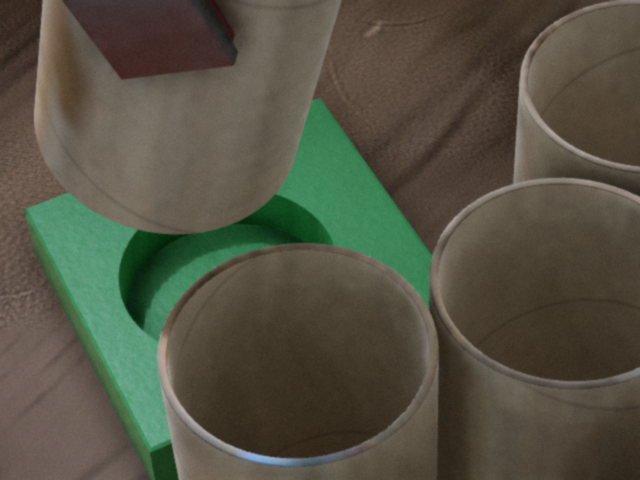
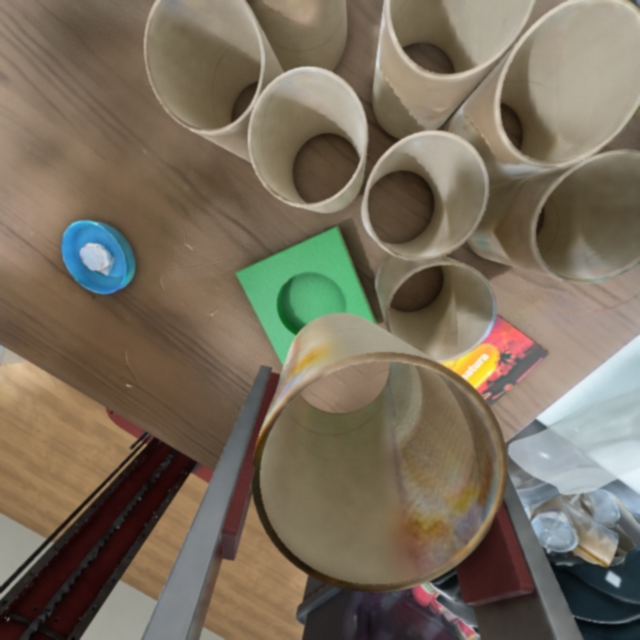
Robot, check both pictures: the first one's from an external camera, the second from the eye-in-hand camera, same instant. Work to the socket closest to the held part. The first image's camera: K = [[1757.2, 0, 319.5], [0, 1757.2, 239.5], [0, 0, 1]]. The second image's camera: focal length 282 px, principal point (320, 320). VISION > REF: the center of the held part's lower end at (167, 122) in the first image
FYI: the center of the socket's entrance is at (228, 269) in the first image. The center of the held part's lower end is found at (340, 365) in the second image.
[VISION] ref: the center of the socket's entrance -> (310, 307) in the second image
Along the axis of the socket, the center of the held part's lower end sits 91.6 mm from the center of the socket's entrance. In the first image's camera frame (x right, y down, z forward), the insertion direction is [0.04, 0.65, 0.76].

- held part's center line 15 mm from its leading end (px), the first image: (174, 83)
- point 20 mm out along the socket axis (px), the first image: (222, 222)
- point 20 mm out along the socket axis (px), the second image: (307, 314)
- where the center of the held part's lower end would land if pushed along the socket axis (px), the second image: (346, 316)
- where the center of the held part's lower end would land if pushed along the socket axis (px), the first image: (203, 359)
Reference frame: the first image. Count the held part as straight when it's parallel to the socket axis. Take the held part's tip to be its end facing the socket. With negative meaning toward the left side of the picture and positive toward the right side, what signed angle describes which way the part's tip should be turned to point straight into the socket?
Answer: +11.4°
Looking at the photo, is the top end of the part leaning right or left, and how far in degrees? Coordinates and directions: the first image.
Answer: Right, 11.4°
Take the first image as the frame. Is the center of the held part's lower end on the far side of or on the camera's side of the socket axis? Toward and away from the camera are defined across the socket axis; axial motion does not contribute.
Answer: camera's side
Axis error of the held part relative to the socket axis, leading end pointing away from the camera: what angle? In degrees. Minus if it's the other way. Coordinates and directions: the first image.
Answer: 10.1
